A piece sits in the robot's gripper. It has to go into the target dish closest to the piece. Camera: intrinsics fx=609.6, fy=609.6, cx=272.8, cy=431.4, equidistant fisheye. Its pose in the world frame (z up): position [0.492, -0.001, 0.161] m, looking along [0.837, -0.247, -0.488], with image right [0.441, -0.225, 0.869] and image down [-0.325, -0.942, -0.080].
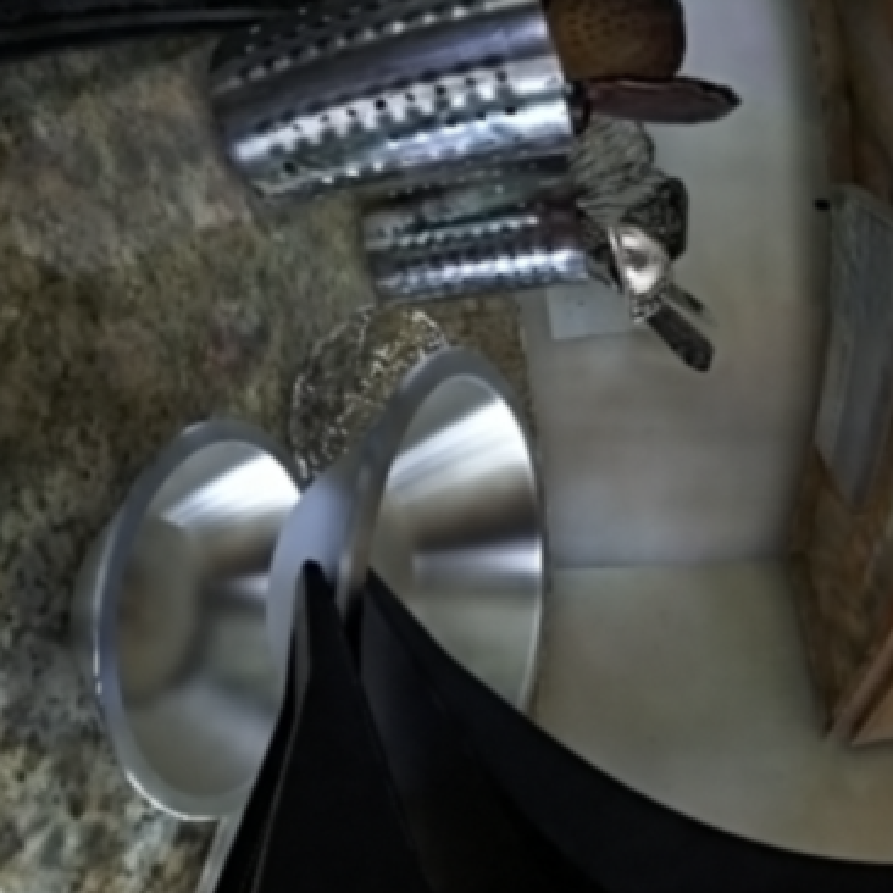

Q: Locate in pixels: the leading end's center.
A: (340, 591)
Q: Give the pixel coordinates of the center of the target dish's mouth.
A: (245, 622)
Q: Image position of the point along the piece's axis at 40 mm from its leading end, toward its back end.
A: (456, 601)
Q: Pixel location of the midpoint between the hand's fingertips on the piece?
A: (327, 567)
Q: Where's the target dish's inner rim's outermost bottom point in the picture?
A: (232, 796)
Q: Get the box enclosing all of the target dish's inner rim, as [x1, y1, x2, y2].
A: [118, 440, 323, 800]
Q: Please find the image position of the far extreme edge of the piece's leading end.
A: (396, 597)
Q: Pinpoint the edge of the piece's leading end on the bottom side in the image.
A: (327, 705)
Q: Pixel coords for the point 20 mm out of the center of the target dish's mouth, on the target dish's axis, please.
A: (297, 627)
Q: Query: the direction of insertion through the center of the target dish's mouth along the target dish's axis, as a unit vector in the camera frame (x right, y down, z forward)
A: [-0.87, 0.08, 0.49]
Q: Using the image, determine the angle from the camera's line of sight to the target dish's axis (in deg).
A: 58°
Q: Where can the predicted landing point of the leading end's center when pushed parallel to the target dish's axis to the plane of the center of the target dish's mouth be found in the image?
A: (247, 587)
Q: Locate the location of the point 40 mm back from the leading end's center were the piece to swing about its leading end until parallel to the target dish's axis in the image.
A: (464, 593)
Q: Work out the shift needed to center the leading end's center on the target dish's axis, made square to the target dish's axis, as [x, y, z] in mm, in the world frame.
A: [-6.7, -10.6, 0.0]
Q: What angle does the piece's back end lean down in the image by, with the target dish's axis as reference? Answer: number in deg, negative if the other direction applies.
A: +4
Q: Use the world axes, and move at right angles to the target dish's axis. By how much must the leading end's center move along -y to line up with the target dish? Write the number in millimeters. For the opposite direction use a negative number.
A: +10.6
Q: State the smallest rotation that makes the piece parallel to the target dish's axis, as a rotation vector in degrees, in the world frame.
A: [3, 11, 0]
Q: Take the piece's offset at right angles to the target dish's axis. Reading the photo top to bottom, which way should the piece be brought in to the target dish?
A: Toward the bottom
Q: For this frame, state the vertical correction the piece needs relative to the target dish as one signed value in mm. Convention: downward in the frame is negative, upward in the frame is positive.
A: -12.5 mm
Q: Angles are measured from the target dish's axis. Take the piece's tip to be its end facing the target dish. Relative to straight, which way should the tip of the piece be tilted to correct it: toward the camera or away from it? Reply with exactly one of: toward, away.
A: toward
